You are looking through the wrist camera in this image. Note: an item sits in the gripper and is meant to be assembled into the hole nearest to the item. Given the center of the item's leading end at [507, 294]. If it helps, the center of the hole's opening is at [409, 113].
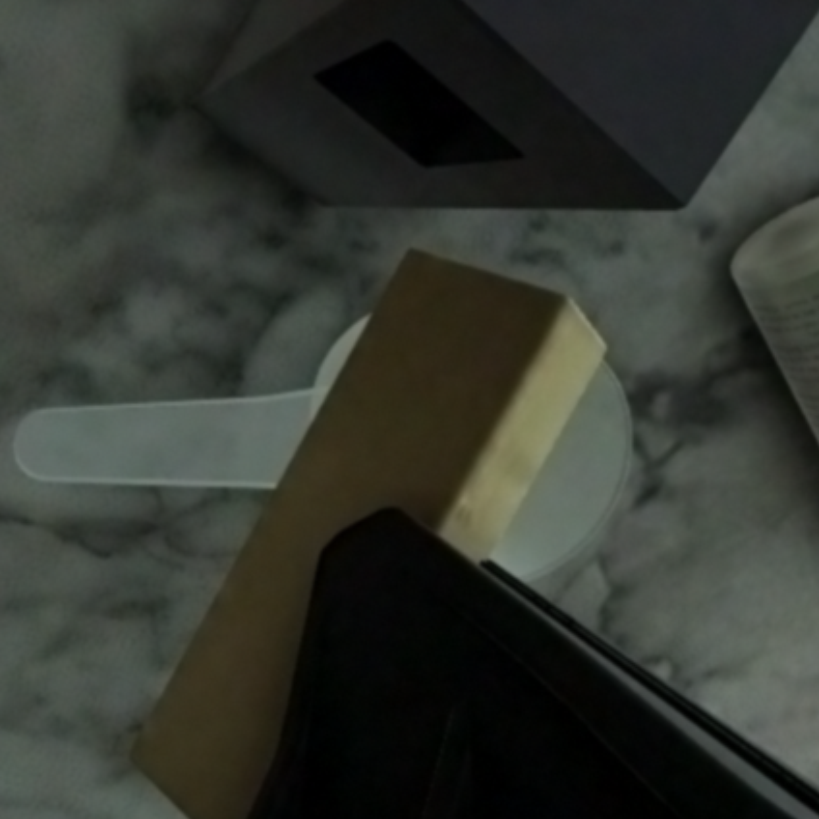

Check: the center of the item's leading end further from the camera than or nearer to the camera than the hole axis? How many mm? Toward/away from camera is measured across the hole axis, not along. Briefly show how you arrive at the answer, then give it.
Leading end at [507, 294], hole at [409, 113]
Gap along the axis ≈ 7.2 mm
Pushed straight in, it lands at [540, 244]
Its miss has a component of 34.3 px further from the camera
Scale that way ≈ 2.34 px/mm
Offset = 34.3 / 2.34 = 14.7 mm
=> Further, 14.7 mm

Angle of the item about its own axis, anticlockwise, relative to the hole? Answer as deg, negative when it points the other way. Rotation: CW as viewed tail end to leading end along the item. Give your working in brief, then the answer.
Across its leading end, its midline runs from [432, 271] to [592, 321]
Matched to the hole, that would run from [462, 295] to [562, 293]
So it's rolled about 29° clockwise
=> -29

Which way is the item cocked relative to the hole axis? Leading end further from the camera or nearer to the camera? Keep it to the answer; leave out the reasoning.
Further

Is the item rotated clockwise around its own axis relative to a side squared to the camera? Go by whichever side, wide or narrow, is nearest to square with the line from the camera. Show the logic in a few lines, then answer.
Across its leading end, its midline runs from [432, 271] to [592, 321]
Square to the camera, that would run from [420, 247] to [595, 342]
So it's rolled about 35° anticlockwise
=> No

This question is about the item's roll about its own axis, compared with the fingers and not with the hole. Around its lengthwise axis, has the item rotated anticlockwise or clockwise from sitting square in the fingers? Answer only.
Clockwise
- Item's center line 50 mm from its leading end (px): [311, 646]
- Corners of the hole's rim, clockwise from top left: [310, 76], [389, 37], [528, 157], [423, 167]
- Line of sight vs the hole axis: 75°
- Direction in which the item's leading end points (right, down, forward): [0.48, -0.87, -0.04]
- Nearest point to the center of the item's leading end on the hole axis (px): [372, 172]
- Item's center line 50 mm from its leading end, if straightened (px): [289, 625]
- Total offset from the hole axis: 25.3 mm
